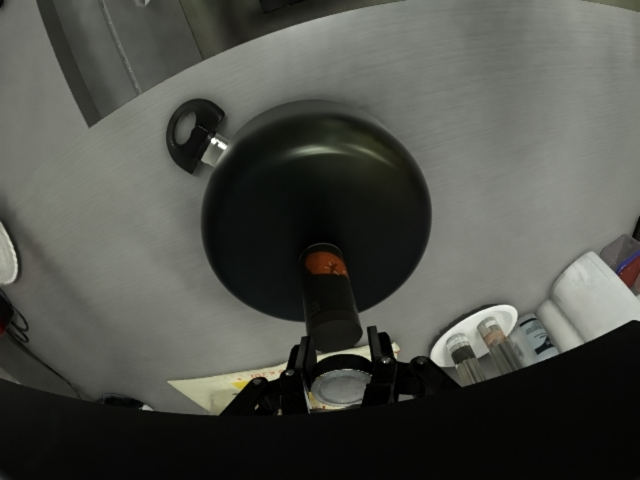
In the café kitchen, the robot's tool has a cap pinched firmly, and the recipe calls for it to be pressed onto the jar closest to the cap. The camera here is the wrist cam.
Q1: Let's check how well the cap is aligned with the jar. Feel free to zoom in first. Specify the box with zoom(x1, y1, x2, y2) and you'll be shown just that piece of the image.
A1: zoom(250, 270, 380, 400)
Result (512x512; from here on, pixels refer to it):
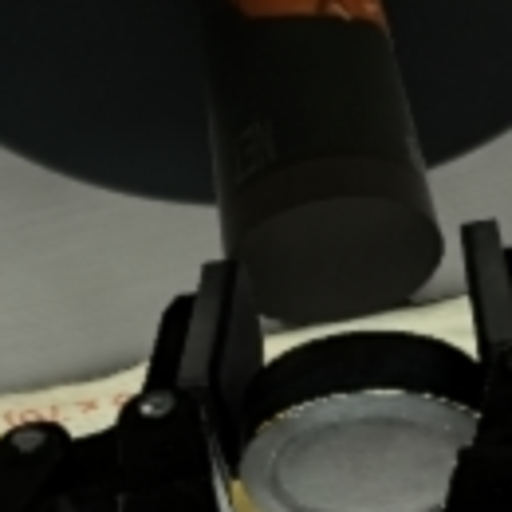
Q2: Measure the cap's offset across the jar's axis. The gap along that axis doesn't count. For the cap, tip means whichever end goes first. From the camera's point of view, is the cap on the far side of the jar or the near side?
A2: The near side
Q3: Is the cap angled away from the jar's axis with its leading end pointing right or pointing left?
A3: right
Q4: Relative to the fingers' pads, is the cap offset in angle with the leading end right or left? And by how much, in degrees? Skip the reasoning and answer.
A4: 1° left
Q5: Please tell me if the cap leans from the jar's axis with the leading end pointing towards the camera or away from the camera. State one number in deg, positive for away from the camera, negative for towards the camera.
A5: +9
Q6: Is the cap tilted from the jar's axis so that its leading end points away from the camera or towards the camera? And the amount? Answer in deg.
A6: 9° away
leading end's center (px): (367, 410)
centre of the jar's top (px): (335, 266)
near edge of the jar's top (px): (322, 200)
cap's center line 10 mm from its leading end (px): (370, 460)
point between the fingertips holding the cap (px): (360, 279)
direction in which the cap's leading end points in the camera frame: [0.01, -0.46, 0.89]
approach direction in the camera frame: [-0.12, -0.59, 0.80]
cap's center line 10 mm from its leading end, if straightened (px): (378, 464)
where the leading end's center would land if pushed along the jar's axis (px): (335, 243)
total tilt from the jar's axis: 11°
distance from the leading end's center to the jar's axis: 7.1 mm
